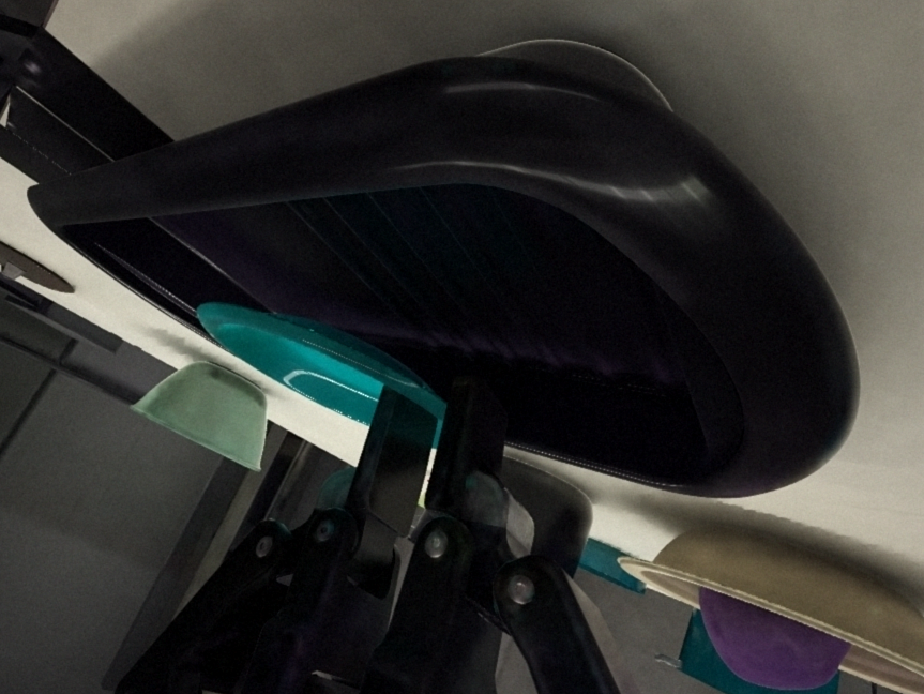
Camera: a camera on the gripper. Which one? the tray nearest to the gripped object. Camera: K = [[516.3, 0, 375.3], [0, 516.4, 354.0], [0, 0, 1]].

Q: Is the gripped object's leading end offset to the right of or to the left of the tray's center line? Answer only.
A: Right

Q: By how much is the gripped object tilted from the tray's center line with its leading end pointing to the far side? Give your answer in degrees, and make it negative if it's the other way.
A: 0

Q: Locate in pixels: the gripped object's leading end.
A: (351, 359)

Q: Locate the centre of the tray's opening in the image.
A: (324, 341)

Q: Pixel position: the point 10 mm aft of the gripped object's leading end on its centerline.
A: (338, 386)

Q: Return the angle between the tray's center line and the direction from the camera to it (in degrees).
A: 76 degrees

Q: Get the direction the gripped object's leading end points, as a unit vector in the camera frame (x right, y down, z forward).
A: [0.42, -0.87, 0.27]

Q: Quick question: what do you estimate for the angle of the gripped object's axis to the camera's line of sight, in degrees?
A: 76 degrees

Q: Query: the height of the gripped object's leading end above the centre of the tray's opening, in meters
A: 0.0014 m

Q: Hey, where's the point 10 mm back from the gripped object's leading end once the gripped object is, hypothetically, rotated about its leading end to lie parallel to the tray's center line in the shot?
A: (338, 386)

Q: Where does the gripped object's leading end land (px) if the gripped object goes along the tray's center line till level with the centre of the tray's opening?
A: (353, 356)

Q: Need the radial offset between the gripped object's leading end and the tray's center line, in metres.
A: 0.0107 m
